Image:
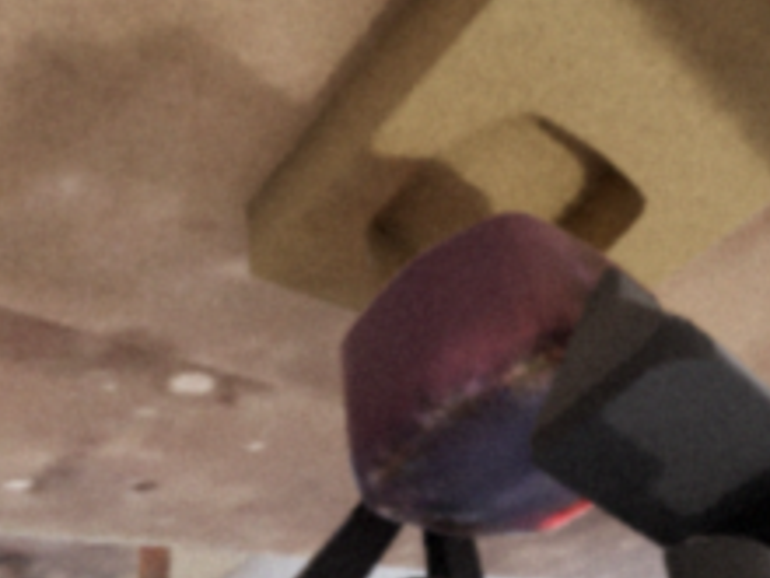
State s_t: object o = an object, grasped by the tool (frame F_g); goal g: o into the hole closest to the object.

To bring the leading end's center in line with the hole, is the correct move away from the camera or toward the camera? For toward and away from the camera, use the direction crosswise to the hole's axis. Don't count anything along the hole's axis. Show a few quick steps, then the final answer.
Leading end at (503, 331), hole at (510, 232)
Gap along the axis ≈ 31.1 mm
Pushed straight in, it lands at (473, 234)
Its miss has a component of 9.3 px toward the camera
Scale that way ≈ 2.68 px/mm
Offset = 9.3 / 2.68 = 3.5 mm
Answer: Away

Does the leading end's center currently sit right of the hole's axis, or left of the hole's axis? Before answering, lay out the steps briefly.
Leading end at (503, 331), hole at (510, 232)
Gap along the axis ≈ 31.1 mm
Pushed straight in, it lands at (473, 234)
Its miss has a component of 36.5 px left
Scale that way ≈ 3.9 px/mm
Offset = 36.5 / 3.9 = 9.4 mm
Answer: Left

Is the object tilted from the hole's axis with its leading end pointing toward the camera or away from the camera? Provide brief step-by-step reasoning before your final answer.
If it were straight, the object would be seen about 55° from end-on
It's seen about 48° from end-on
Its rear end leans 55 - 48 = 7° toward the camera, so its leading end points away from the camera
Answer: Away
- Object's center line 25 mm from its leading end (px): (530, 417)
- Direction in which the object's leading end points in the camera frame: [-0.26, -0.73, 0.63]
